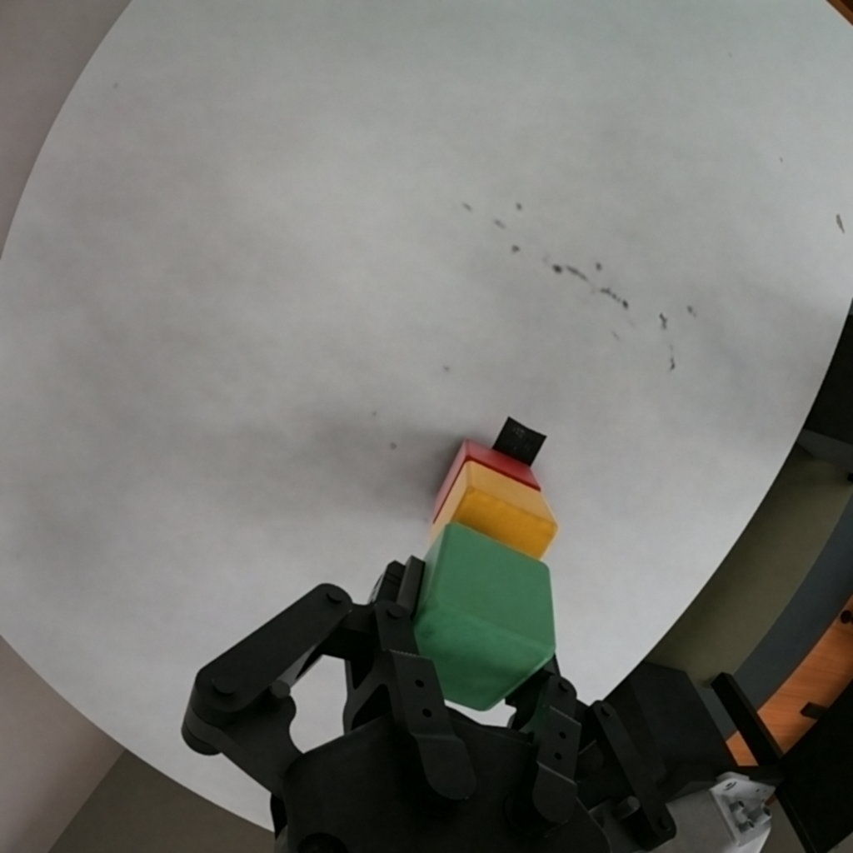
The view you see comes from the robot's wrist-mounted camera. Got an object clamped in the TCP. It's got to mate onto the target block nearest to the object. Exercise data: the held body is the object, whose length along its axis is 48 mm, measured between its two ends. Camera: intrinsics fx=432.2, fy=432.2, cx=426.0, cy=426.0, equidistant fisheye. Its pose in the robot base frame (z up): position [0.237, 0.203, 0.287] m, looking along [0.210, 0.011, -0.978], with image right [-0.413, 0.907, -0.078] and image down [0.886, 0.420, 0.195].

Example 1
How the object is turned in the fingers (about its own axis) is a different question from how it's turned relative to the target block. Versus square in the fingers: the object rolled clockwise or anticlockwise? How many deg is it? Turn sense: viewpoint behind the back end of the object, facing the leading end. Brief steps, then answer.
Across its leading end, its midline runs from (423, 556) to (520, 599)
Square in the fingers, that would run from (424, 555) to (519, 600)
So it's rolled about 2° anticlockwise
Answer: Anticlockwise, 2°

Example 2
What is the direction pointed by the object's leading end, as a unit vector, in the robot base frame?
[-0.20, 0.01, -0.98]

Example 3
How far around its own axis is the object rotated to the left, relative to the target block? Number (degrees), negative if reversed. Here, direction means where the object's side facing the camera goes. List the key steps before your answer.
Across its leading end, its midline runs from (423, 556) to (520, 599)
Matched to the target block, that would run from (423, 557) to (521, 598)
So it's rolled about 2° to the right
Answer: -2

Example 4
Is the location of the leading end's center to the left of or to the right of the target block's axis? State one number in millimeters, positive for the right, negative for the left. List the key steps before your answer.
Leading end at (473, 579), target block at (491, 551)
Gap along the axis ≈ 18.3 mm
Pushed straight on, it lands at (472, 558)
Its miss has a component of 19.7 px to the left
Scale that way ≈ 2.16 px/mm
Offset = 19.7 / 2.16 = 9.1 mm
Answer: -9.1

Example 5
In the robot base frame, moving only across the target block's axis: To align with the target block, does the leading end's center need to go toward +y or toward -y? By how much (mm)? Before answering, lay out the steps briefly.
Move to the right ≈ 9.1 mm, along [-0.52, 0.85, 0.00]
Move away from the viewer ≈ -3.0 mm, along [0.85, 0.52, 0.00]
y: 9.1 × 0.85 + -3.0 × 0.52 = 6.2 mm
Answer: +y, 6.2 mm

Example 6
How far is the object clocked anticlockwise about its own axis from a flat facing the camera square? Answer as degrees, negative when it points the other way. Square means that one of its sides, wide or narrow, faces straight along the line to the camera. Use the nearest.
-23

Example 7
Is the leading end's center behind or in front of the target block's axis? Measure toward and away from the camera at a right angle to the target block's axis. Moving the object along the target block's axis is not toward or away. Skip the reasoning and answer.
Behind

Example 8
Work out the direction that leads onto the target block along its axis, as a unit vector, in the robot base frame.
[0.00, 0.00, -1.00]

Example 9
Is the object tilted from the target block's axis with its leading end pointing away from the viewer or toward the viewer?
Toward

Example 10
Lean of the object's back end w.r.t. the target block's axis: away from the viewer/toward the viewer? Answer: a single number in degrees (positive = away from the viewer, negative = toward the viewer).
10

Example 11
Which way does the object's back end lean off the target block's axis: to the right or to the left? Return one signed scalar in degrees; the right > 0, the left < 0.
-7
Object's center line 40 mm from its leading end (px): (463, 651)
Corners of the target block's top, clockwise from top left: (468, 487), (560, 528), (511, 606), (424, 571)
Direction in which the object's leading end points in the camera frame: [0.17, -0.36, 0.92]
